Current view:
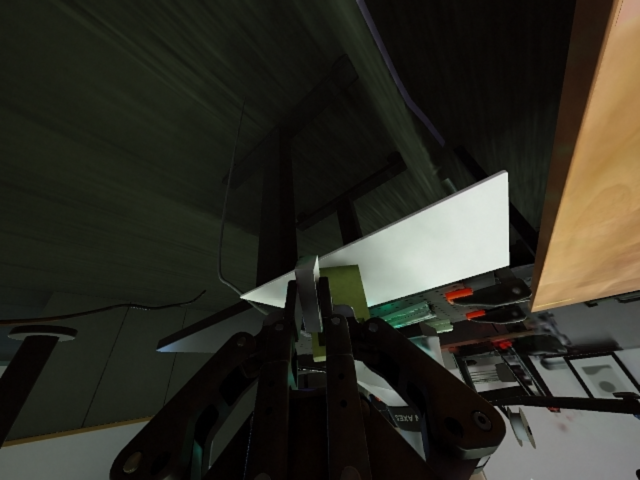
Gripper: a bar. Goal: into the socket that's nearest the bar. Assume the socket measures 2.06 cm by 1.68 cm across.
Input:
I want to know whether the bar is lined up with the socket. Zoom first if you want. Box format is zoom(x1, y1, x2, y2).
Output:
zoom(270, 260, 380, 370)
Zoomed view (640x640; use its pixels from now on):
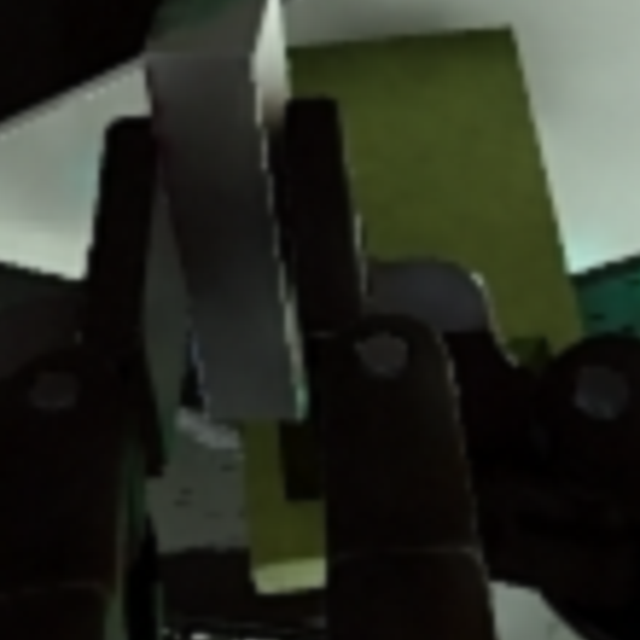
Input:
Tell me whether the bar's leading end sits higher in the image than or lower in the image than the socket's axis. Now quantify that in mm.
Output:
0.8 mm higher
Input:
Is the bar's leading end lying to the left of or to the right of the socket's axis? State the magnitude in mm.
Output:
10.0 mm left
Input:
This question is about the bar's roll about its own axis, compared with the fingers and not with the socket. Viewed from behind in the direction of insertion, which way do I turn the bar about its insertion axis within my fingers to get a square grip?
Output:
Anticlockwise
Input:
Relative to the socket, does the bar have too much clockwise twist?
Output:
Yes.
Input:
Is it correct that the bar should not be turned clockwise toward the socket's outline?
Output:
Yes
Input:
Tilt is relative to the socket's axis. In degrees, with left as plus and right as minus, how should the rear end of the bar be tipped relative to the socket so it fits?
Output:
-5.5°
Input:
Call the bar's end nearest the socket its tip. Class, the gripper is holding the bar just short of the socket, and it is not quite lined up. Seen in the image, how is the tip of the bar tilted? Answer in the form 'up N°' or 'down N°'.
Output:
down 28.4°
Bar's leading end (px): [264, 370]
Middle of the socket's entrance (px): [331, 425]
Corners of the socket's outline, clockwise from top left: [272, 363], [374, 352], [393, 490], [285, 503]
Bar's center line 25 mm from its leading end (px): [243, 231]
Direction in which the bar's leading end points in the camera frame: [0.10, 0.88, 0.46]
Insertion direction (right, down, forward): [0.00, 0.56, 0.83]
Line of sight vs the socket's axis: 10.1°
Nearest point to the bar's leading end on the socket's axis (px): [338, 376]
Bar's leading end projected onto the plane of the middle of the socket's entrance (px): [268, 420]
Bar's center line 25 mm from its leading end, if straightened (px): [260, 322]
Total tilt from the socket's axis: 29.1°
